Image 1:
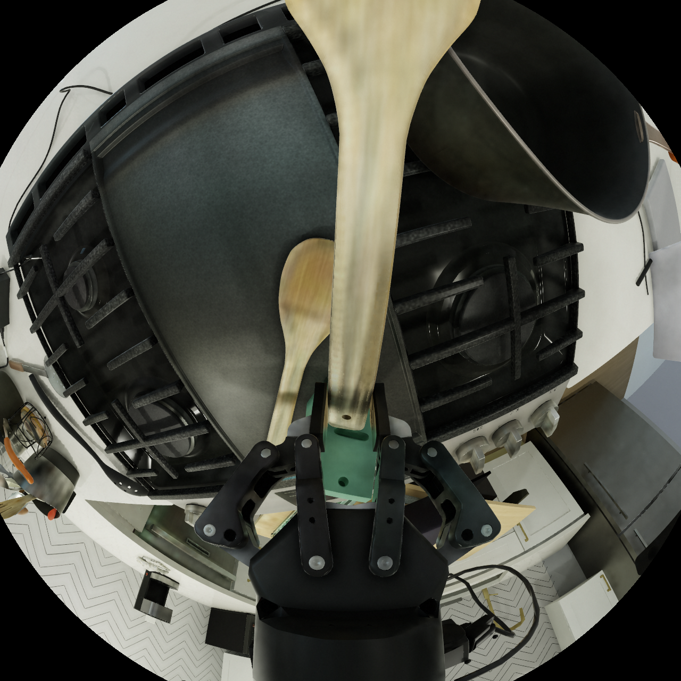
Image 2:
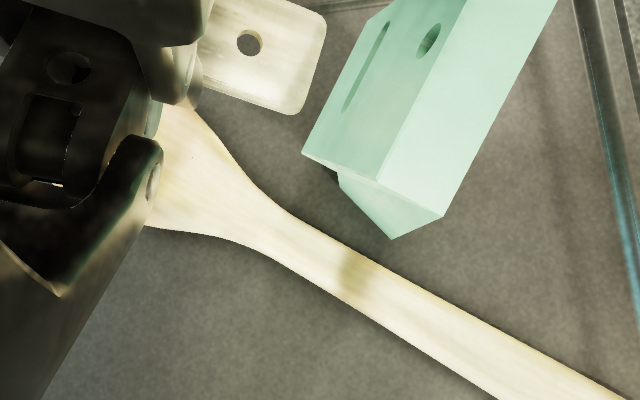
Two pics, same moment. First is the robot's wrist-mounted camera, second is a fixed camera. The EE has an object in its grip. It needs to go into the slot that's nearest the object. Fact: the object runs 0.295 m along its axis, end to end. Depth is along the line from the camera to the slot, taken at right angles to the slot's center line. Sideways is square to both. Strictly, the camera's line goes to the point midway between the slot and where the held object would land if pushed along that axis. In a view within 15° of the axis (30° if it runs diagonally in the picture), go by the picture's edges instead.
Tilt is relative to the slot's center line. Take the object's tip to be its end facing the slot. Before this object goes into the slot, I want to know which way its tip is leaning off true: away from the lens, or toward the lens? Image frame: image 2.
Away from the lens
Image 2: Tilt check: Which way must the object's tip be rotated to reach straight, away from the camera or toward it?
The tip must be rotated 7.2° toward the camera.
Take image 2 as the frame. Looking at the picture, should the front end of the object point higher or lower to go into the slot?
lower
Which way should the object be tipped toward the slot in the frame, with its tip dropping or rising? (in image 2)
dropping
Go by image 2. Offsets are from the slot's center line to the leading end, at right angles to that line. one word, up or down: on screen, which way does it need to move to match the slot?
up
